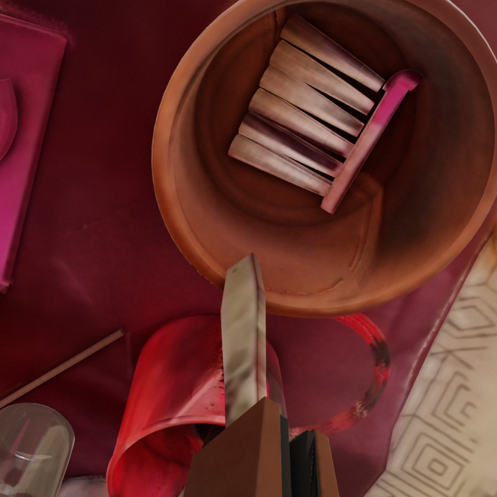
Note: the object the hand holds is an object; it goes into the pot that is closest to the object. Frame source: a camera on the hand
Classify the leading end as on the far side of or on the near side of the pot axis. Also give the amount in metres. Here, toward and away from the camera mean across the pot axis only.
Far side, 0.026 m

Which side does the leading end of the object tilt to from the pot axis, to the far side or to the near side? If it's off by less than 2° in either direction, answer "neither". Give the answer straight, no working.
neither

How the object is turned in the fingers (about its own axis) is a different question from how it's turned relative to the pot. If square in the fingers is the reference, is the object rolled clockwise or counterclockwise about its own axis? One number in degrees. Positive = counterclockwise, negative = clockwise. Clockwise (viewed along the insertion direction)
-12.1

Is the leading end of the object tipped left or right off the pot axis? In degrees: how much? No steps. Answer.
Right, 0.6°
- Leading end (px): (242, 264)
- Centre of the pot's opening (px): (328, 172)
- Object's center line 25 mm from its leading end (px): (243, 298)
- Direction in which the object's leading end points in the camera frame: [0.02, -0.49, 0.87]
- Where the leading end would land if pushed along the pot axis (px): (242, 259)
